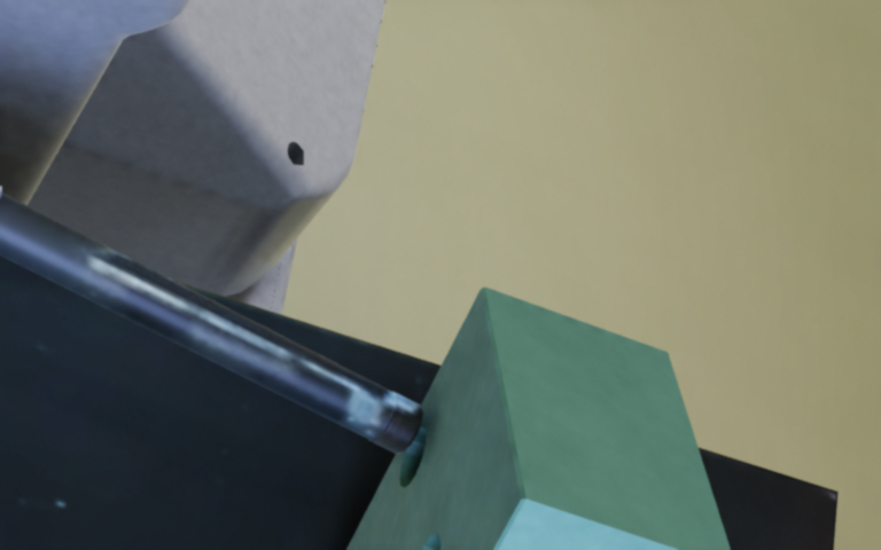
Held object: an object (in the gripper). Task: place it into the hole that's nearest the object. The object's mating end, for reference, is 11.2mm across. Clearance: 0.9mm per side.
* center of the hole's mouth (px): [412, 457]
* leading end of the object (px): [409, 429]
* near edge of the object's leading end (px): [419, 433]
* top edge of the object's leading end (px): [421, 404]
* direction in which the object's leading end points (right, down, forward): [0.82, 0.44, 0.37]
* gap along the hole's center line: 3 mm
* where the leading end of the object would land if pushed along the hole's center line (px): [424, 435]
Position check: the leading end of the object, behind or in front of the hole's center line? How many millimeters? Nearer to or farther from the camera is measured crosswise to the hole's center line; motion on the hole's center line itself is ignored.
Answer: 3 mm in front
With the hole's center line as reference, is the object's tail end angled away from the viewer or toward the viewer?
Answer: toward
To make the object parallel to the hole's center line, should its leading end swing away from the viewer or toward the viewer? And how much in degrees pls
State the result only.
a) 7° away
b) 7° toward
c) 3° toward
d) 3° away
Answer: b
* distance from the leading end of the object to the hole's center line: 6 mm
